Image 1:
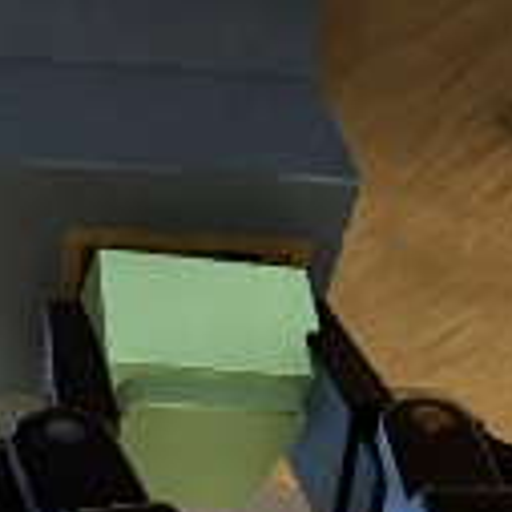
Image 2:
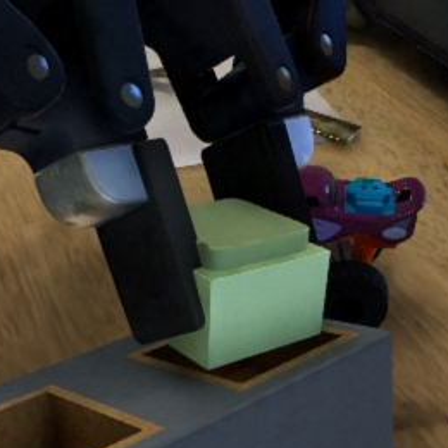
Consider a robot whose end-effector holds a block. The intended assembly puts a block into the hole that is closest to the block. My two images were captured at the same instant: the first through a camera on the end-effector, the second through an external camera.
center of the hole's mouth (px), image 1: (173, 329)
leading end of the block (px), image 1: (174, 325)
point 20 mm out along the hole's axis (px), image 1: (189, 421)
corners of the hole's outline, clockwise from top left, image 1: (83, 243), (293, 254), (250, 404), (61, 397)
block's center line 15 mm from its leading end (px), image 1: (185, 407)
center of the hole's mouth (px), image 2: (241, 344)
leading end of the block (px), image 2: (221, 325)
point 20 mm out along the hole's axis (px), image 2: (232, 256)
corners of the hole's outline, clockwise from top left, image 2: (140, 354), (241, 314), (343, 335), (241, 383)
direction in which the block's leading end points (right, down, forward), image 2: [-0.05, 0.86, 0.52]
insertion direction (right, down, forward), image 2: [0.11, 0.91, 0.41]
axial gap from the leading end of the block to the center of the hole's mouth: 4 mm
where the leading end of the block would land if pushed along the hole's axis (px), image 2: (223, 343)
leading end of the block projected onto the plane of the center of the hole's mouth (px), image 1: (170, 307)

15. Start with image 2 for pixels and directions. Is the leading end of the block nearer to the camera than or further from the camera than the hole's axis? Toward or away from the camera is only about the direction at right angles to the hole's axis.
further

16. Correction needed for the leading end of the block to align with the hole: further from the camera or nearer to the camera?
nearer

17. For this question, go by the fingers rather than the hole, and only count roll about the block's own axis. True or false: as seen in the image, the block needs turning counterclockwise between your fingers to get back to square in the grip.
True

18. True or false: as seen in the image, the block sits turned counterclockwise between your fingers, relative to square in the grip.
False

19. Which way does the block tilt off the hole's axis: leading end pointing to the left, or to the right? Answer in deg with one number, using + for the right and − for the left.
-8

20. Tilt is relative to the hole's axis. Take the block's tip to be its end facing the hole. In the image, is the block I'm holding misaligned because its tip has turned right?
No

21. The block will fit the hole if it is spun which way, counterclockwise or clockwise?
counterclockwise

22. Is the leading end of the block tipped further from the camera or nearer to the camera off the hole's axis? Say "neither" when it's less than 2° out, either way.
further

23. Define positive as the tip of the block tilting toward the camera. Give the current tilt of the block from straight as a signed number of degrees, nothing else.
-7
